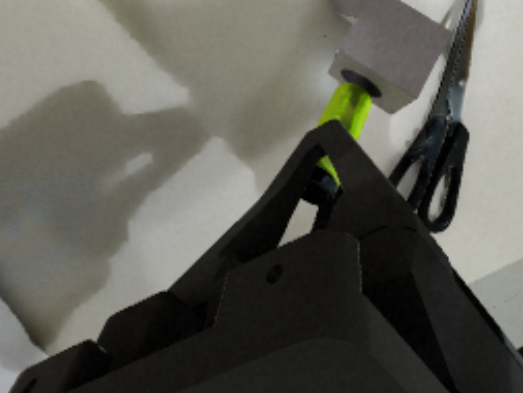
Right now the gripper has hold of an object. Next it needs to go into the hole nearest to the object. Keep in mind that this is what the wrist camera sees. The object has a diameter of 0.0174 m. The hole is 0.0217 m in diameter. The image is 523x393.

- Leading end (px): (354, 96)
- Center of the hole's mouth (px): (360, 83)
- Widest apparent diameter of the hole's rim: 48 px
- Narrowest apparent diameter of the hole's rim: 15 px
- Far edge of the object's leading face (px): (348, 106)
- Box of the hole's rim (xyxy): [340, 69, 382, 97]
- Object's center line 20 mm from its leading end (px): (338, 130)
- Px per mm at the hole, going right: 2.2
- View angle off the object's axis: 49°
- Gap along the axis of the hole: 7.4 mm
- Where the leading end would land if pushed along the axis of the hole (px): (362, 82)
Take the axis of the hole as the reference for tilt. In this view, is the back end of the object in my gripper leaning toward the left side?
No
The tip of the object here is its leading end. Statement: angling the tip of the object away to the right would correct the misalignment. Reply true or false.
true
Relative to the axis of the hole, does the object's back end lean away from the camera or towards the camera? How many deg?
25° towards
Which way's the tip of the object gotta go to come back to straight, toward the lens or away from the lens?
Toward
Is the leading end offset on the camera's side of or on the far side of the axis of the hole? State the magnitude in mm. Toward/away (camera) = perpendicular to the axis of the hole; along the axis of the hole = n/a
Unclear from this view: somewhere between 9.0 mm to the camera's side and 4.0 mm to the far side. I'd look again from closer, or from another side.
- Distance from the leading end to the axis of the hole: 2.6 mm
